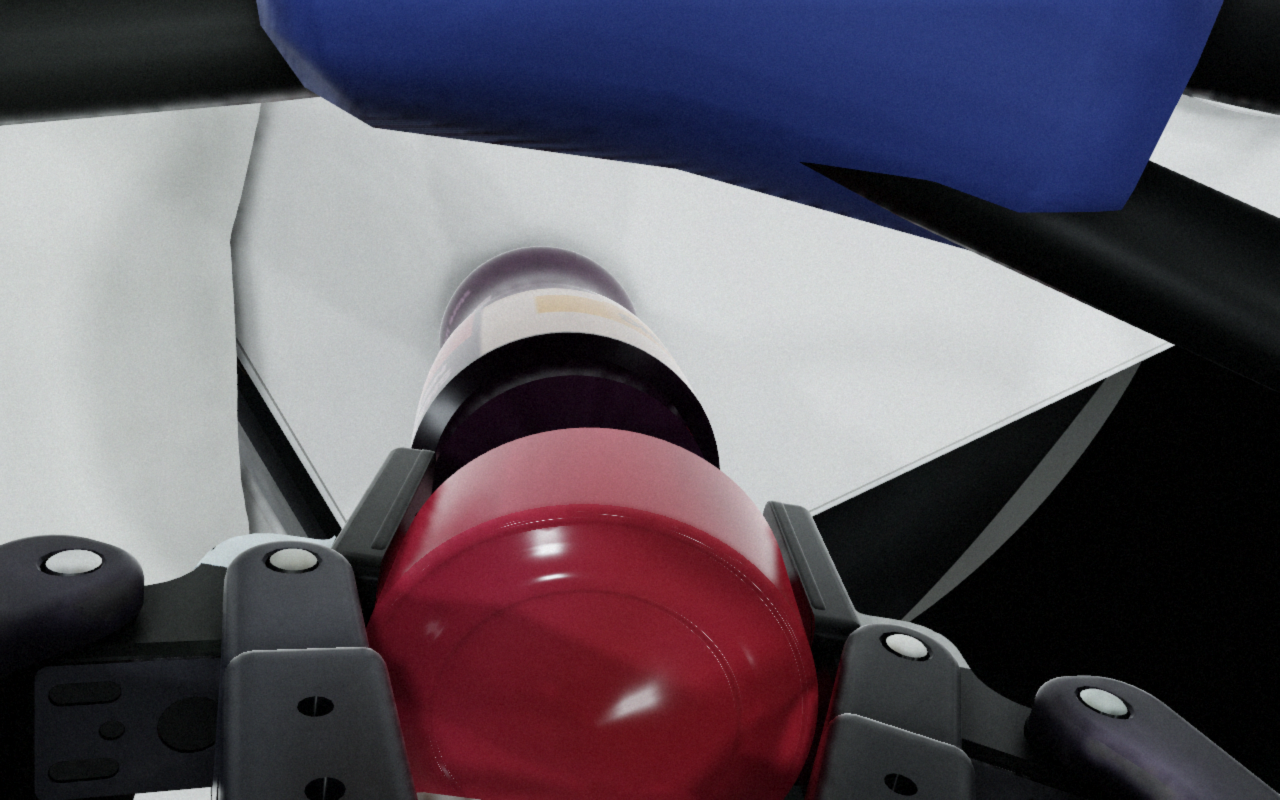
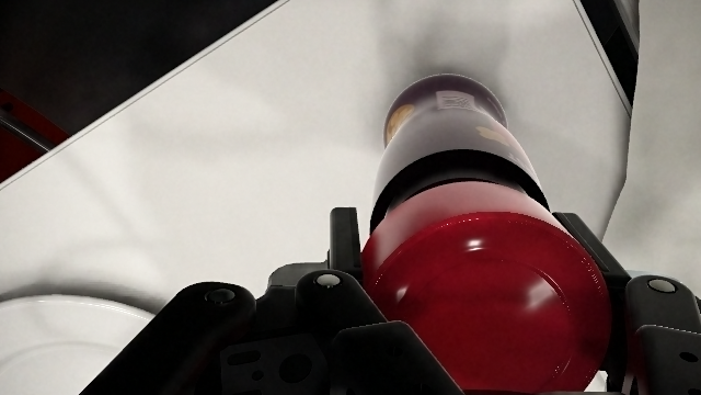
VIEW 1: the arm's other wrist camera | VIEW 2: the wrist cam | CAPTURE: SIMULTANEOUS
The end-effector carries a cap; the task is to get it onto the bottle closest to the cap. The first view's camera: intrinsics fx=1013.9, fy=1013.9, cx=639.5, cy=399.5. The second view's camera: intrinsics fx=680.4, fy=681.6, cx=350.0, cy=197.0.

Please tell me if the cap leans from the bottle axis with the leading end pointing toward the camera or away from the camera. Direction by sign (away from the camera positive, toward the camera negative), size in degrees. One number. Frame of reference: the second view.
4
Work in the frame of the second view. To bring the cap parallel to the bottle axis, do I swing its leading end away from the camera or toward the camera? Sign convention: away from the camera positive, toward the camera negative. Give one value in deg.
-4
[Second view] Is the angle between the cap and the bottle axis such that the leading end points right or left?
Left
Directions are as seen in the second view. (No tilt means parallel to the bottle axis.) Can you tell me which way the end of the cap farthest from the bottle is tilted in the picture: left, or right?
Right
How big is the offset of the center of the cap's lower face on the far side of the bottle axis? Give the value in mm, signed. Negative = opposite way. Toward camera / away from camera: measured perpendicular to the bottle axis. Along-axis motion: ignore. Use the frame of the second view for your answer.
-3
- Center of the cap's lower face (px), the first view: (591, 608)
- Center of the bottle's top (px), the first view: (571, 514)
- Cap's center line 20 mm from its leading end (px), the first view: (586, 710)
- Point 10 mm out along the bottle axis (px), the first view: (576, 542)
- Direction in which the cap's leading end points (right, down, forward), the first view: [-0.02, -0.35, 0.93]
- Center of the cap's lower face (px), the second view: (464, 287)
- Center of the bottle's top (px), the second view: (462, 254)
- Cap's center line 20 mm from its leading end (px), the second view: (483, 331)
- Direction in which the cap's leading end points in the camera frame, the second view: [-0.02, -0.30, 0.95]
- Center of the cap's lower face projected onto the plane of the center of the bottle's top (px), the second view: (458, 243)
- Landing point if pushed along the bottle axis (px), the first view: (577, 534)
